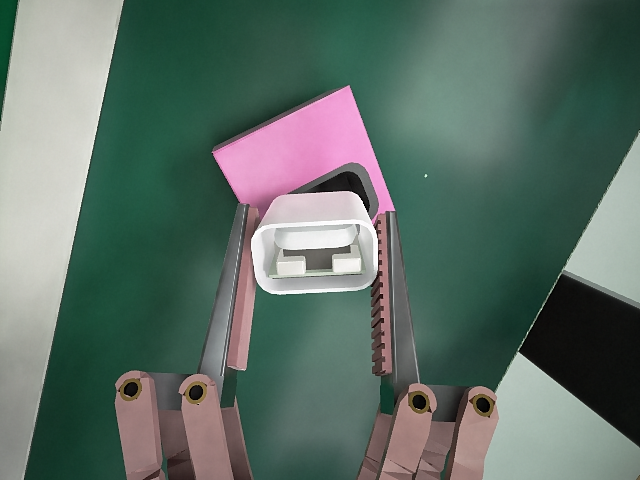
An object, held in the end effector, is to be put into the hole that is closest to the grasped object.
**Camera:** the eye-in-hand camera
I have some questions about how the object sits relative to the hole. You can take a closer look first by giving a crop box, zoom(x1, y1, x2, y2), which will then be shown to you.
zoom(200, 110, 440, 350)
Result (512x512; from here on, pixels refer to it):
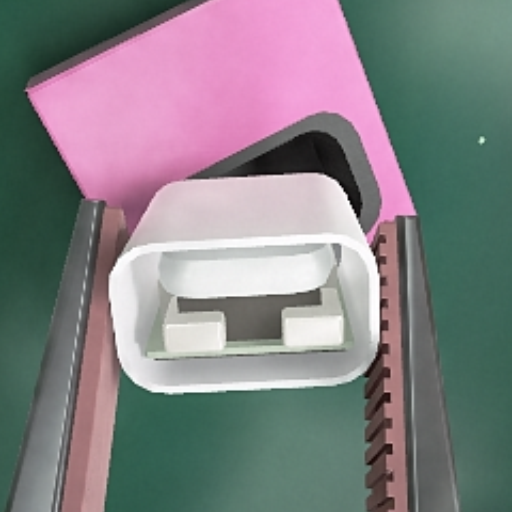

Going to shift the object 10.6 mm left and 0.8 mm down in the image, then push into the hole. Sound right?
Not yet. That move goes the wrong way. Tilt the object's tail end 15° right and 2° up in the image, pivoting on its leading end. Turn it 21° counterclockwise, as seen from its tail end. Shift the object 10.6 mm right and 0.8 mm down in the image. Then guide it straight in.

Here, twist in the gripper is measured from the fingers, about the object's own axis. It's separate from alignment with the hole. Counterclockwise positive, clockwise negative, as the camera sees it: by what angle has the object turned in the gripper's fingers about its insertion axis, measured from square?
6°

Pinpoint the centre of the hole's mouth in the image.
[272, 212]

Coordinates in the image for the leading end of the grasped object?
[250, 233]

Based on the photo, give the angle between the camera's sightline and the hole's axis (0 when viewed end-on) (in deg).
21°

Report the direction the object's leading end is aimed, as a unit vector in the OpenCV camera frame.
[0.01, -0.36, 0.93]

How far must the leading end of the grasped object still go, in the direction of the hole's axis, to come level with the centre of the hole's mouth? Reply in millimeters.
19.4 mm

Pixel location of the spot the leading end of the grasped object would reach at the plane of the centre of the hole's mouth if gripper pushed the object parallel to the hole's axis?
[230, 212]

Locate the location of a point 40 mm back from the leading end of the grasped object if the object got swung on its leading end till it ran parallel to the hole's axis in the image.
[306, 293]

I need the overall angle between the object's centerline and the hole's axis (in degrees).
15°

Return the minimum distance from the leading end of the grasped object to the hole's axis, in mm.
10.6 mm
